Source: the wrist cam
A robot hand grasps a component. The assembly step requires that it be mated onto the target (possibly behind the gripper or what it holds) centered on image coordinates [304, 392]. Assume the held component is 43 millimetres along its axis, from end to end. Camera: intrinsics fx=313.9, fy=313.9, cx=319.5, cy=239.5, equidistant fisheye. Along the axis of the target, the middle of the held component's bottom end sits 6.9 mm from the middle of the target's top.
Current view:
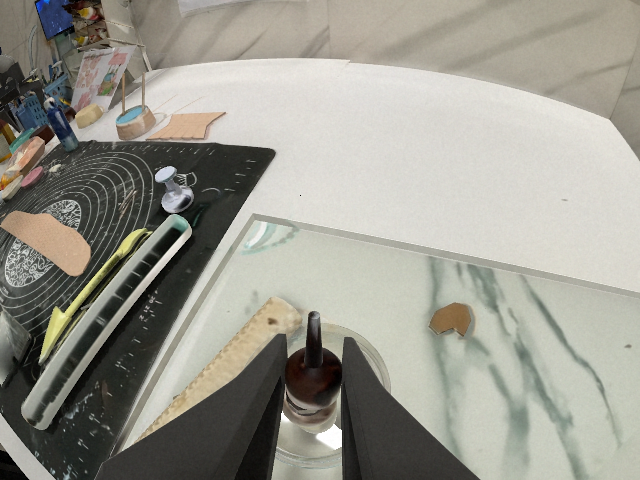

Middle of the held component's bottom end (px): (313, 388)
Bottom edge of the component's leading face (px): (313, 411)
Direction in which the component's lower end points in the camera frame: [-0.02, 0.83, 0.55]
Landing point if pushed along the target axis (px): (314, 391)
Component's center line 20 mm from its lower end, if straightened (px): (308, 375)
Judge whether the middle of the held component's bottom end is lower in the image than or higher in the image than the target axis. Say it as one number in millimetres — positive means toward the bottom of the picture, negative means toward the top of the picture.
-0.3
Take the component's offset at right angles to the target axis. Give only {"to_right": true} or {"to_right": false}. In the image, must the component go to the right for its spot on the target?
{"to_right": false}
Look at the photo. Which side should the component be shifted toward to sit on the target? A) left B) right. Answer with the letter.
A
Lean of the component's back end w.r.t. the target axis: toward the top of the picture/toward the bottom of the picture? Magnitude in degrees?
17 degrees up
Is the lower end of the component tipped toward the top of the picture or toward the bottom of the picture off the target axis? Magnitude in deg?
17 degrees down
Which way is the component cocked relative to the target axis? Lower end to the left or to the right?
Left
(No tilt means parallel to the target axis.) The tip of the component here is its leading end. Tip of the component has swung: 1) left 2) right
1
